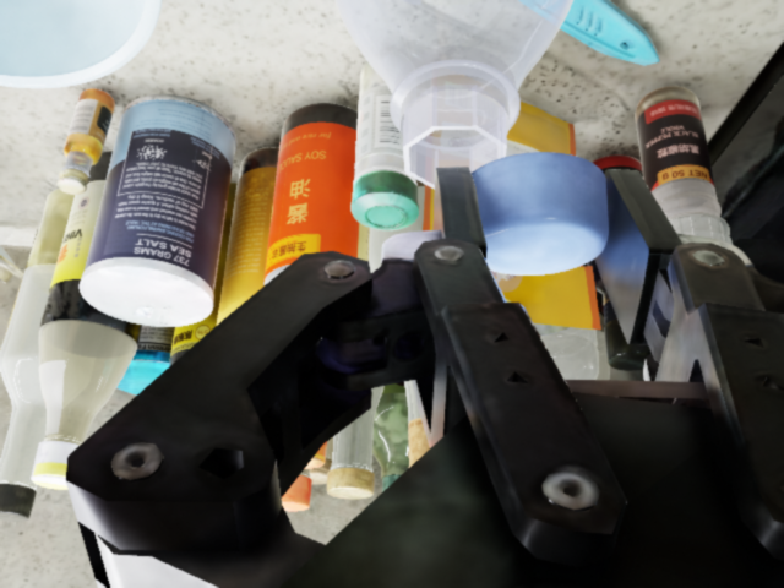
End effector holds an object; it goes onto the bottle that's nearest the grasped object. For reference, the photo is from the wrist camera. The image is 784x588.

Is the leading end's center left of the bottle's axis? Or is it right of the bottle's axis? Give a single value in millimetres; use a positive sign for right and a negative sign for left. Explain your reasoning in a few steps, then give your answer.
Leading end at [532, 188], bottle at [454, 159]
Gap along the axis ≈ 15.5 mm
Pushed straight on, it lands at [528, 134]
Its miss has a component of 75.0 px right
Scale that way ≈ 4.22 px/mm
Offset = 75.0 / 4.22 = 17.8 mm
=> +17.8
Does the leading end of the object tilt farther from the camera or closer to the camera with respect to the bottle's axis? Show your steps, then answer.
If it were straight, the object would be seen about 55° from end-on
It's seen about 62° from end-on
Its back end leans 62 - 55 = 7° farther from the camera, so its leading end points closer to the camera
=> closer
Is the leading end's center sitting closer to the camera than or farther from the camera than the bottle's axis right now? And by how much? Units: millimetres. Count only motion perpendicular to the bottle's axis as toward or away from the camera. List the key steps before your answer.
Leading end at [532, 188], bottle at [454, 159]
Gap along the axis ≈ 15.5 mm
Pushed straight on, it lands at [528, 134]
Its miss has a component of 20.4 px closer to the camera
Scale that way ≈ 2.65 px/mm
Offset = 20.4 / 2.65 = 7.7 mm
=> 7.7 mm closer
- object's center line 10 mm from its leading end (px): [534, 229]
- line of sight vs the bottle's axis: 52°
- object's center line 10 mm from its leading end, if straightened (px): [534, 226]
